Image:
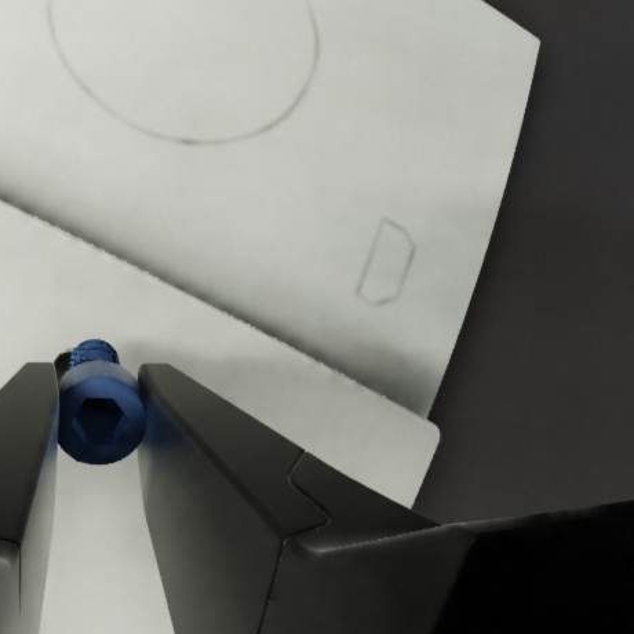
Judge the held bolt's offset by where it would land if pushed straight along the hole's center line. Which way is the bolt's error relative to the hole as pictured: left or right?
Right

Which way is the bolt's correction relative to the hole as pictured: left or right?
Left

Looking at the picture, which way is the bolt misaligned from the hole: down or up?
Up

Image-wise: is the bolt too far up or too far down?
Too far up

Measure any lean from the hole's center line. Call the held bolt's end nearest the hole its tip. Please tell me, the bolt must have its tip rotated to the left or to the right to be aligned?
To the left.

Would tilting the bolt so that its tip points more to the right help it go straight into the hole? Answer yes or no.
no

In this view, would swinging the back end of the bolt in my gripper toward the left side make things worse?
Yes

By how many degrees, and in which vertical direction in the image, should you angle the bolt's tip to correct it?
19° down

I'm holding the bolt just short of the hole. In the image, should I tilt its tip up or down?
Down
